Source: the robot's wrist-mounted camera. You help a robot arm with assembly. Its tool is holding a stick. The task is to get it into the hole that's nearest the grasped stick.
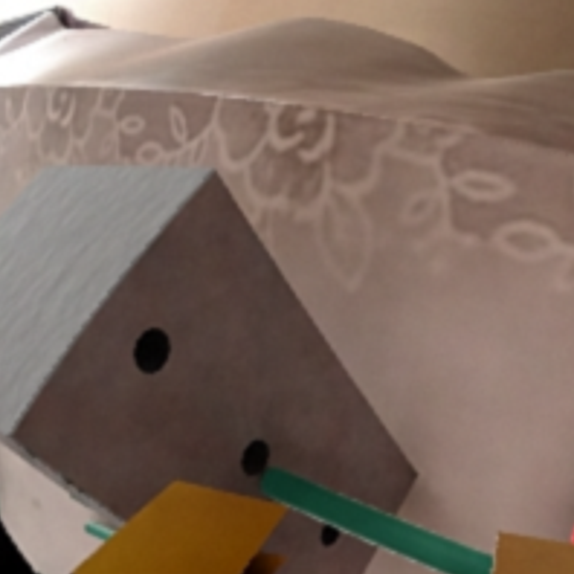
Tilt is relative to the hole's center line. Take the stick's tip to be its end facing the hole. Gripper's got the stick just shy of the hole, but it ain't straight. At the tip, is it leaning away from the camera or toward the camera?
Toward
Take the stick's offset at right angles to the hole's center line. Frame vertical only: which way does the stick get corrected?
Toward the top
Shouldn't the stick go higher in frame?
Yes
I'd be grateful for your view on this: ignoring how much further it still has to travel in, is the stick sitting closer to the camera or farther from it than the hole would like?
farther
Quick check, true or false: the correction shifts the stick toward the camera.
True
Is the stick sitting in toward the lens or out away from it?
out
